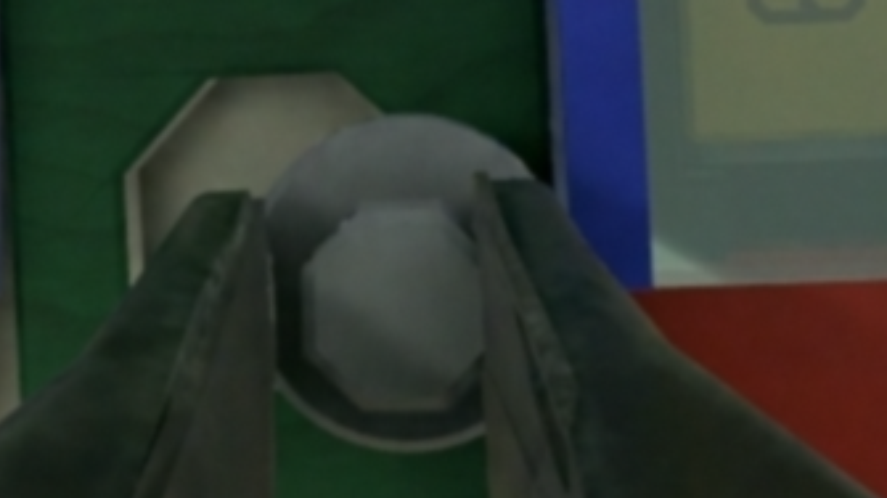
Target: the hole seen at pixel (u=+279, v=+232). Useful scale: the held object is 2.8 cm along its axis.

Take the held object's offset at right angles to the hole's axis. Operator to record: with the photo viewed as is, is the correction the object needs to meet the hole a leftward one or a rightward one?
Leftward
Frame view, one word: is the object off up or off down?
down
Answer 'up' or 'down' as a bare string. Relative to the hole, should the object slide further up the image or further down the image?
up
